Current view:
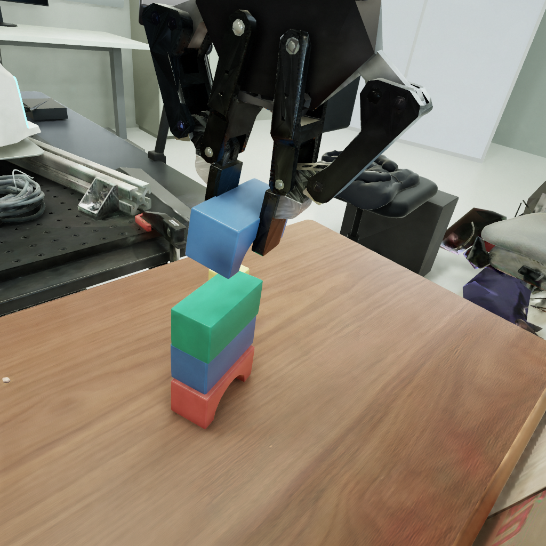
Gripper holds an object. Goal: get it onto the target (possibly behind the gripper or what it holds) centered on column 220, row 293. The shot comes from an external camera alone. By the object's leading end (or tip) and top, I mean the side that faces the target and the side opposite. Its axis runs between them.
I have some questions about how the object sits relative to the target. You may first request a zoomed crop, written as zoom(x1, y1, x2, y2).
zoom(90, 140, 330, 380)
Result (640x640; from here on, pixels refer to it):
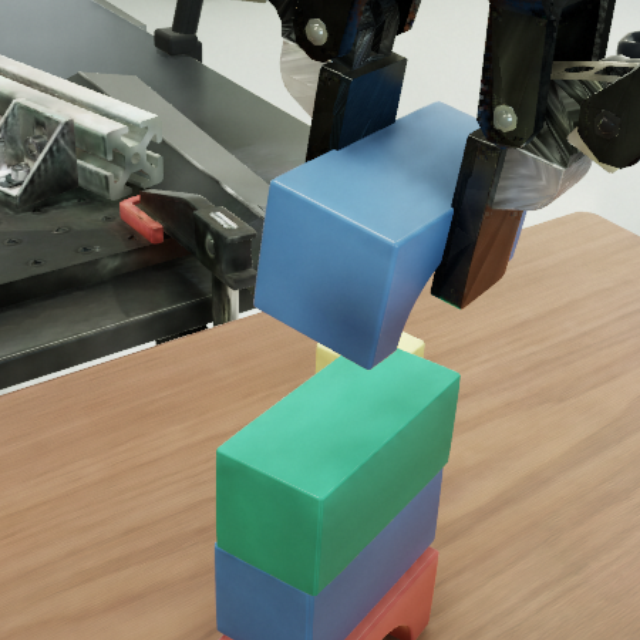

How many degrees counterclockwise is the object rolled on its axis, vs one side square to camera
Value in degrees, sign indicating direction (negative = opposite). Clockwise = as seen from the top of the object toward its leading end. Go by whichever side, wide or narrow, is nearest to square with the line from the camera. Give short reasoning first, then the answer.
Across its leading end, its midline runs from (339, 253) to (448, 311)
Square to the camera, that would run from (327, 267) to (457, 296)
So it's rolled about 27° clockwise
Answer: -27

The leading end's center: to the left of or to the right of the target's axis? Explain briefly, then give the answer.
Leading end at (393, 281), target at (347, 407)
Gap along the axis ≈ 32.3 mm
Pushed straight on, it lands at (382, 402)
Its miss has a component of 34.1 px right
Scale that way ≈ 4.33 px/mm
Offset = 34.1 / 4.33 = 7.9 mm
Answer: right

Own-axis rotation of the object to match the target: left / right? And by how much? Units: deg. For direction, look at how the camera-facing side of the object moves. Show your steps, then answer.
Across its leading end, its midline runs from (339, 253) to (448, 311)
Matched to the target, that would run from (338, 253) to (448, 310)
So it's rolled about 1° left
Answer: 1 degree right

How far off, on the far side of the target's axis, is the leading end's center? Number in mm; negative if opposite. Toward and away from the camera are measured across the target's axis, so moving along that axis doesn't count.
+3.1

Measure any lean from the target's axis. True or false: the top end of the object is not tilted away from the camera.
True

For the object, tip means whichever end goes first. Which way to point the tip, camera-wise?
Toward the camera.
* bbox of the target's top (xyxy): [211, 333, 464, 501]
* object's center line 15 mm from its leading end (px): (405, 223)
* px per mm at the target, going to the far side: 2.5
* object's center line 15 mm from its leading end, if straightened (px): (398, 219)
